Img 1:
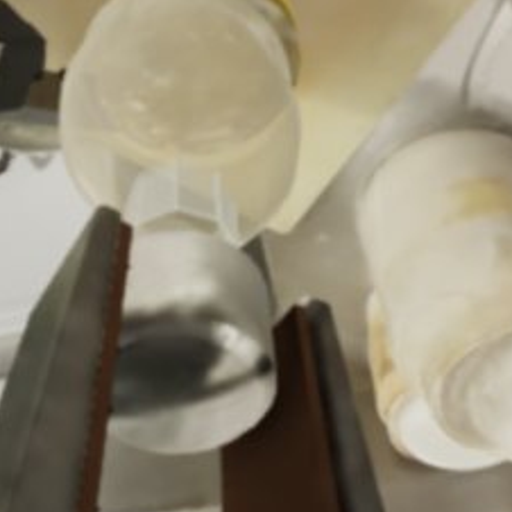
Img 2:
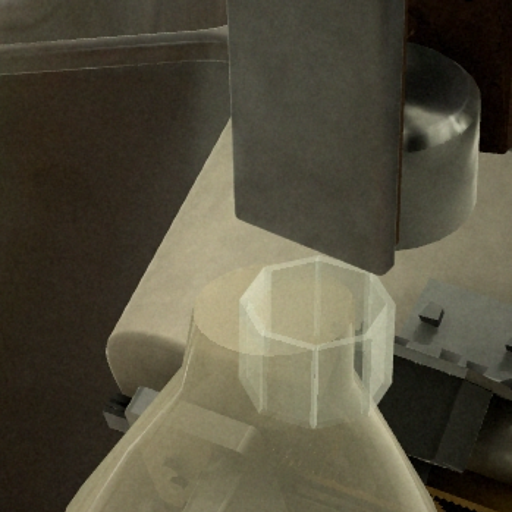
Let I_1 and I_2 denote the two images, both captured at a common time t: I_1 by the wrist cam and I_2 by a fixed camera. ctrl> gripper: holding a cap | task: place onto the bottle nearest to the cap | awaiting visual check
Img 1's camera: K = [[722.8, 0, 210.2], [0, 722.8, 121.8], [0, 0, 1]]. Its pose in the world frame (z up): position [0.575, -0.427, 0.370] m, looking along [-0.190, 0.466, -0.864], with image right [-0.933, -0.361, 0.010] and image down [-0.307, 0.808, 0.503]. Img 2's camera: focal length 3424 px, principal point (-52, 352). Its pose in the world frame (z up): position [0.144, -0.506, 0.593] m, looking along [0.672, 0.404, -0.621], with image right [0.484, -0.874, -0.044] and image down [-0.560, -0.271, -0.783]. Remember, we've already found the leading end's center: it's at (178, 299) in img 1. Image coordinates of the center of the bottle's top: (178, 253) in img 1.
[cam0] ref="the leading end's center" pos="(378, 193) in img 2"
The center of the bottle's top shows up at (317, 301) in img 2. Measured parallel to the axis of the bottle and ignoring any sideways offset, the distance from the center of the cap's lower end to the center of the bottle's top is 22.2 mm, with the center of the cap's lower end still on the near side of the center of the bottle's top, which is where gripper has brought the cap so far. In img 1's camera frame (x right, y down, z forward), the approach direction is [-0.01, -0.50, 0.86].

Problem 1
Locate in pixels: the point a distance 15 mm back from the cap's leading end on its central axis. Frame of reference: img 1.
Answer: (176, 370)

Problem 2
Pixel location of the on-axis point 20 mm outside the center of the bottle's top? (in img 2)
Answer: (320, 199)

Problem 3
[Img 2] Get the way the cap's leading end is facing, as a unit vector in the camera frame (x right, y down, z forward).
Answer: [0.06, 0.78, 0.62]

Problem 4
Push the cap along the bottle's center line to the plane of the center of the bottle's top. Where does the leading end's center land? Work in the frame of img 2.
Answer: (374, 307)

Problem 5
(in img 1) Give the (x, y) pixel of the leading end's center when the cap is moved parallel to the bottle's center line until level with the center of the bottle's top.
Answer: (182, 218)

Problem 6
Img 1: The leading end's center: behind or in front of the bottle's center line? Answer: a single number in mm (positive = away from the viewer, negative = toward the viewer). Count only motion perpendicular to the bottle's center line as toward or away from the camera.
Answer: -9

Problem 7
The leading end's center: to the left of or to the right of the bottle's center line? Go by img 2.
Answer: right

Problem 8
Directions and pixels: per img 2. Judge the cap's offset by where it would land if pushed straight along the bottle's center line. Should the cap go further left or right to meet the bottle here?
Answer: left
